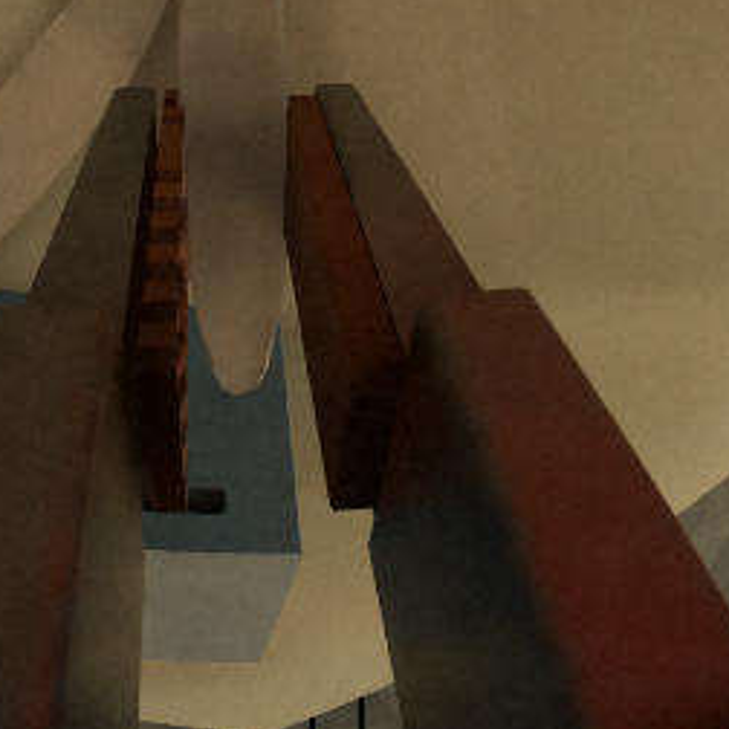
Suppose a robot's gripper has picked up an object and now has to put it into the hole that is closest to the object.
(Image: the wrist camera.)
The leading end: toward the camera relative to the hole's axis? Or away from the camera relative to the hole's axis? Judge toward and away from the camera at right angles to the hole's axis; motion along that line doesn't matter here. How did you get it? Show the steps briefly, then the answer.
Leading end at [240, 388], hole at [181, 499]
Gap along the axis ≈ 23.2 mm
Pushed straight in, it lands at [223, 486]
Its miss has a component of 18.7 px away from the camera
Scale that way ≈ 5.77 px/mm
Offset = 18.7 / 5.77 = 3.2 mm
Final answer: away
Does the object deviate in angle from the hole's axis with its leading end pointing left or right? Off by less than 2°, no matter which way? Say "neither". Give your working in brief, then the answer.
Leading end at [240, 388]
30 mm back along its center line: [234, 175]
If it were straight, that would be at [271, 191]
The difference has a component of 38.3 px left
At about 10.17 px/mm, that's 38.3 / 10.17 = 3.8 mm
Its rear end leans asin(3.8 / 30) = 7° that way, so its leading end points right
Final answer: right
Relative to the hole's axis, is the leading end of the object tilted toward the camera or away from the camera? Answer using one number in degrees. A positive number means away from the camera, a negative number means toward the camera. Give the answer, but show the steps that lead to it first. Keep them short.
Leading end at [240, 388]
30 mm back along its center line: [234, 175]
If it were straight, that would be at [271, 191]
The difference has a component of 14.4 px away from the camera
At about 5.81 px/mm, that's 14.4 / 5.81 = 2.5 mm
Its rear end leans asin(2.5 / 30) = 5° that way, so its leading end points toward the camera
Final answer: -5
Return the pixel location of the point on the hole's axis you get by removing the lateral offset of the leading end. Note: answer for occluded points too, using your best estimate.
[190, 403]
